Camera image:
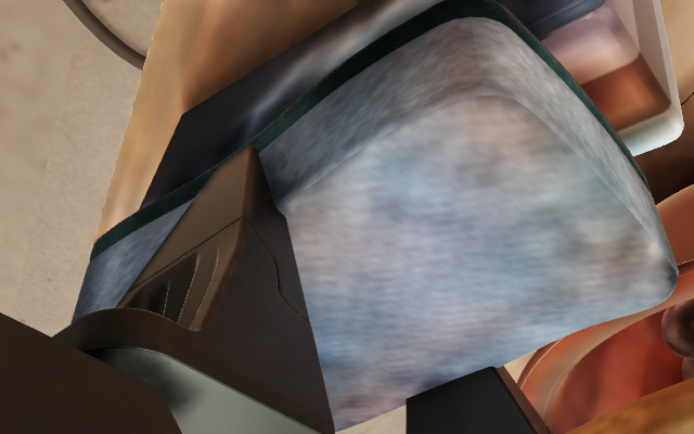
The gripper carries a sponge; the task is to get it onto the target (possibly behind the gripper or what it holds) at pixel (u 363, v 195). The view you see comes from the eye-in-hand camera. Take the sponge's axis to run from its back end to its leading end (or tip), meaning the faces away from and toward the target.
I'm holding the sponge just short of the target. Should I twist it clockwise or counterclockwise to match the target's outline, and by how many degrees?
Clockwise, 2 degrees.

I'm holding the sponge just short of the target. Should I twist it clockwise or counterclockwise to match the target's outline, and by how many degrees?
Clockwise, 2 degrees.

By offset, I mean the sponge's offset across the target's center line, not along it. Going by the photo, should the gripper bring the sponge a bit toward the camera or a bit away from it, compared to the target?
A bit away from the camera, 9 mm.

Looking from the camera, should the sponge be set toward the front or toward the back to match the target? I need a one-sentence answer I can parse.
It should be set toward the back.

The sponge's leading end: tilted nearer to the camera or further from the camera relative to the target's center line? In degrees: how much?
1° further

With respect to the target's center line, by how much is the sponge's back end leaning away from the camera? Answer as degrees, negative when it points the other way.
-1

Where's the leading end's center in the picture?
(355, 218)

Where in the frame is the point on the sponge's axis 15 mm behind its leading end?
(355, 273)

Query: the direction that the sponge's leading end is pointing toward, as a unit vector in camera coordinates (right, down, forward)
[0.01, -0.74, 0.67]

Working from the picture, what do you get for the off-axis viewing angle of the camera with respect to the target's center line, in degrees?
47

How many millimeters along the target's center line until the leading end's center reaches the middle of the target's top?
15 mm

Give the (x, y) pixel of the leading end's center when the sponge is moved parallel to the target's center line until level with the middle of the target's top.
(365, 168)
